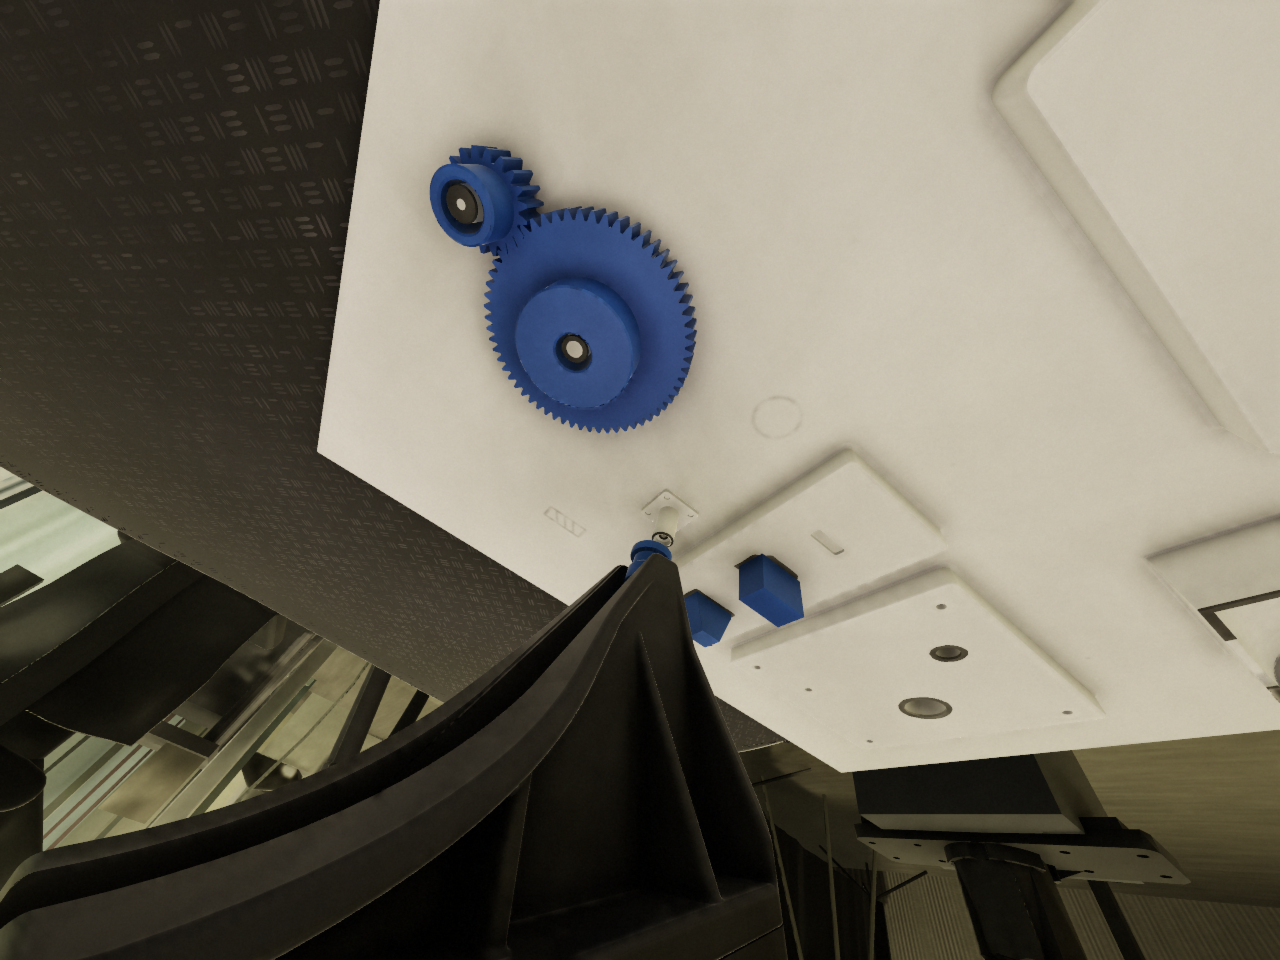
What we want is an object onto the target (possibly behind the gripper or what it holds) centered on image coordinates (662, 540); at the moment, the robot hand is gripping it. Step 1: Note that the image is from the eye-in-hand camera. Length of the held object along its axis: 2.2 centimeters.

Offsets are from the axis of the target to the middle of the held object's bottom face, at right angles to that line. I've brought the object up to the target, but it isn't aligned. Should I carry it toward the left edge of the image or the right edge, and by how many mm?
The right edge, 2.6 mm
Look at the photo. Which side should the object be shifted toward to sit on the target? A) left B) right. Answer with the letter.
B
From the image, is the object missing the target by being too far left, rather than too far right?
Yes
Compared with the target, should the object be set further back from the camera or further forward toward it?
Further back
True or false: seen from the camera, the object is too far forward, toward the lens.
True
